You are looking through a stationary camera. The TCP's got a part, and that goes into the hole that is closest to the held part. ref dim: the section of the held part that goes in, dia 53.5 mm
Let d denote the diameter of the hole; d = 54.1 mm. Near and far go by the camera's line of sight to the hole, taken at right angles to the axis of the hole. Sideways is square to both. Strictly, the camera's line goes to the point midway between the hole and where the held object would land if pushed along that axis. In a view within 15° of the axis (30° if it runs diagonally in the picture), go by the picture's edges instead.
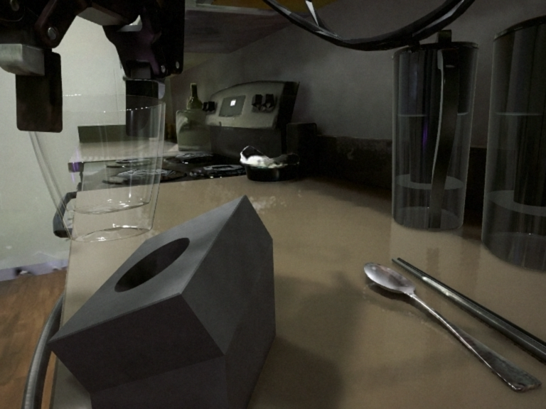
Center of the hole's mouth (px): x=152, y=263
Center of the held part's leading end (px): x=112, y=234
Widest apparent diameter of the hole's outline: 90 px
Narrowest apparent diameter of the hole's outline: 22 px
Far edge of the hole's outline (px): x=146, y=255
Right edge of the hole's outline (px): x=188, y=238
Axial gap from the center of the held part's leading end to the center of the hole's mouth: 29 mm
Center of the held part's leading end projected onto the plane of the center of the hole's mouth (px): x=140, y=273
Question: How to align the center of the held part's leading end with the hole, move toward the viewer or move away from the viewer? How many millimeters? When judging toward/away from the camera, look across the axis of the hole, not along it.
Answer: Unclear from this view: probably between 6 mm toward and 5 mm away. I'd look again from closer, or from another side.
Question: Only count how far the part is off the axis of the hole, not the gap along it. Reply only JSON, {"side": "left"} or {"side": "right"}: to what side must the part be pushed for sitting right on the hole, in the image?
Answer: {"side": "right"}
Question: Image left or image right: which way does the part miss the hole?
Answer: Image left
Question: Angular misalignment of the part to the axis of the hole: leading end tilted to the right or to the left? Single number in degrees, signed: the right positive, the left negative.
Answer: -27
